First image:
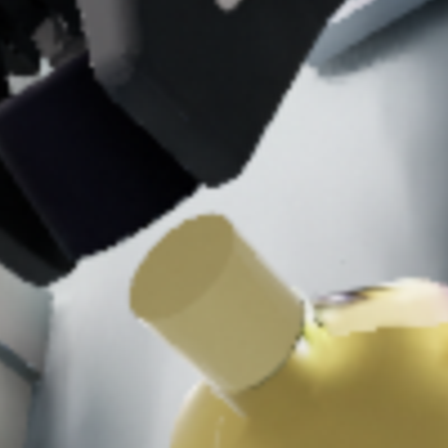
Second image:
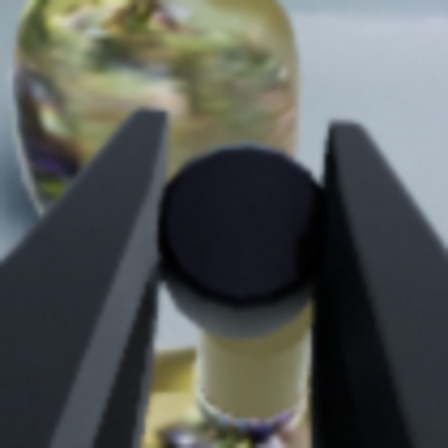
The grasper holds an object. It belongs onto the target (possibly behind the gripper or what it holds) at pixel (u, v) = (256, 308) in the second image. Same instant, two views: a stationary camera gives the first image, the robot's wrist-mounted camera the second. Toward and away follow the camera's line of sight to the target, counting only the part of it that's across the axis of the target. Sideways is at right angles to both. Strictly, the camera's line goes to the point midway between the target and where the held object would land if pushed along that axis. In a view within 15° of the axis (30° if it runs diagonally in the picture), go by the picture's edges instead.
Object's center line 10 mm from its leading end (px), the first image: (85, 112)
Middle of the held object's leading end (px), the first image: (150, 212)
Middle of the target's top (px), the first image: (181, 264)
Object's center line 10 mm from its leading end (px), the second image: (243, 234)
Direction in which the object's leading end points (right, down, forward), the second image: [-0.05, 0.49, 0.87]
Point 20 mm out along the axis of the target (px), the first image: (29, 110)
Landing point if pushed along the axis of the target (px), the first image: (196, 259)
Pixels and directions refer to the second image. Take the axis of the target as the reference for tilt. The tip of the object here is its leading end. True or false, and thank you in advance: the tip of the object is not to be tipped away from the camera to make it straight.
True
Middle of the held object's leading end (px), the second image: (240, 262)
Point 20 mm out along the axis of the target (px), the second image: (263, 173)
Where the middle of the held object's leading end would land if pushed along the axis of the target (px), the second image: (239, 304)
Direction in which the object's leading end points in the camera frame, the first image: [0.52, 0.85, 0.11]
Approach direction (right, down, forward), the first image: [0.50, 0.71, 0.50]
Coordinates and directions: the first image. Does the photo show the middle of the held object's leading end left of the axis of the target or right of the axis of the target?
Right
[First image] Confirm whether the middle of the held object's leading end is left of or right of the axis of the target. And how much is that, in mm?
Right, 1.2 mm
